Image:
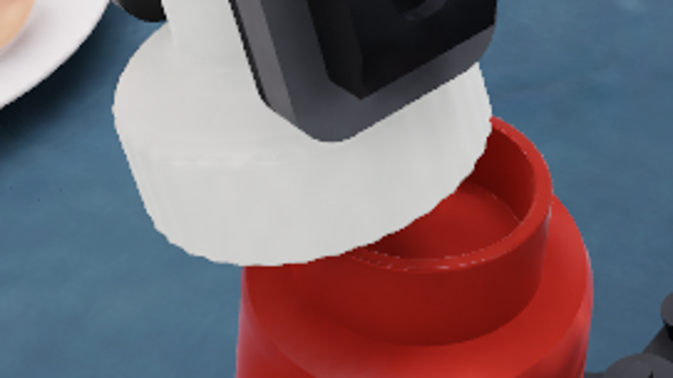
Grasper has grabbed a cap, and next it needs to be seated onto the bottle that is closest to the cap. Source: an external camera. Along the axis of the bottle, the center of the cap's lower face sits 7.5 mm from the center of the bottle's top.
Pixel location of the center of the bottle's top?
[417, 177]
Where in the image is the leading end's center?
[314, 148]
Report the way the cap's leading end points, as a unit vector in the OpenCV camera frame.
[0.30, 0.81, 0.51]
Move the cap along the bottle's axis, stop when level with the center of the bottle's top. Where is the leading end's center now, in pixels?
[315, 200]
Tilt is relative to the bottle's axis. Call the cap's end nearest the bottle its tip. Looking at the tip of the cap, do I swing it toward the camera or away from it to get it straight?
Away
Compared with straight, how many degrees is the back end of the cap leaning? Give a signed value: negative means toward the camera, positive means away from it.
+4°
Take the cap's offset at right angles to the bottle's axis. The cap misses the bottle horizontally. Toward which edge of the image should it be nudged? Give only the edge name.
right
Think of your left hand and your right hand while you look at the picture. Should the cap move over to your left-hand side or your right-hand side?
It should move over to the right-hand side.
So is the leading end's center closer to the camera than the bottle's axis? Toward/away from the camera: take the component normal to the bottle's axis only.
yes
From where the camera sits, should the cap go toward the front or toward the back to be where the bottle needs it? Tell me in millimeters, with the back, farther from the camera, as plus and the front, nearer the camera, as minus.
+4.2 mm
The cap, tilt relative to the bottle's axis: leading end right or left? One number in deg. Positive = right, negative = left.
+14
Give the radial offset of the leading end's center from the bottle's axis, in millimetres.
12.3
